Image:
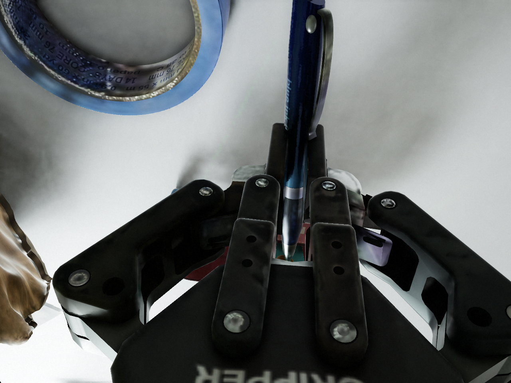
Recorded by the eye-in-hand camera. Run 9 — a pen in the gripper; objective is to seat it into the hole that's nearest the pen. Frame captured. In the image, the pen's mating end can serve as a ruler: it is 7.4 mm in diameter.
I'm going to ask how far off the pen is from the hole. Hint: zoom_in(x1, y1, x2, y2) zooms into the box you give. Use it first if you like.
zoom_in(230, 200, 340, 310)
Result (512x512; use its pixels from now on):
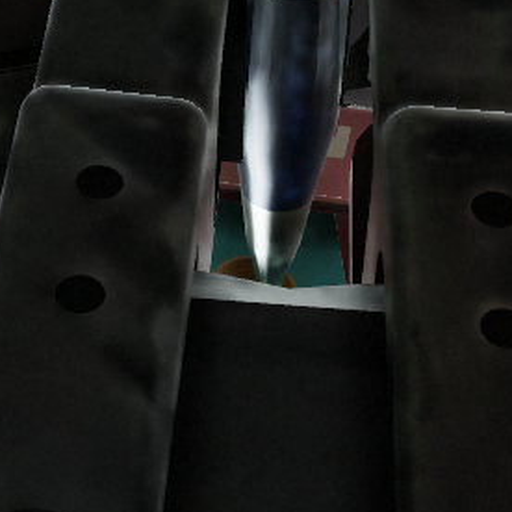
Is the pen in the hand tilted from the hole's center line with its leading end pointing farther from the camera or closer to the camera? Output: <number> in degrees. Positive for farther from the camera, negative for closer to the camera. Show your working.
Leading end at (269, 282)
30 mm back along its center line: (286, 76)
If it were straight, that would be at (329, 111)
The difference has a component of 22.6 px farther from the camera
At about 8.08 px/mm, that's 22.6 / 8.08 = 2.8 mm
Its tail end leans asin(2.8 / 30) = 5° that way, so its leading end points closer to the camera
Answer: -5
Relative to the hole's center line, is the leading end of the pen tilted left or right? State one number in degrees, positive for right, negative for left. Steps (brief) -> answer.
Leading end at (269, 282)
30 mm back along its center line: (286, 76)
If it were straight, that would be at (329, 111)
The difference has a component of 52.1 px left
At about 10.52 px/mm, that's 52.1 / 10.52 = 5.0 mm
Its tail end leans asin(5.0 / 30) = 10° that way, so its leading end points right
Answer: 10
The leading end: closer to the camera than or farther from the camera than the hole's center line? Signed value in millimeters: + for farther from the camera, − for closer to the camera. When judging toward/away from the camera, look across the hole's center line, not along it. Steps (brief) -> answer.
Leading end at (269, 282), hole at (253, 294)
Gap along the axis ≈ 10.7 mm
Pushed straight in, it lands at (251, 336)
Its miss has a component of 39.9 px closer to the camera
Scale that way ≈ 7.67 px/mm
Offset = 39.9 / 7.67 = 5.2 mm
Answer: -5.2
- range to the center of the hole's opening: 25.2 cm
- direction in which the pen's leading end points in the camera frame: [-0.01, 0.75, 0.66]
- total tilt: 11 degrees
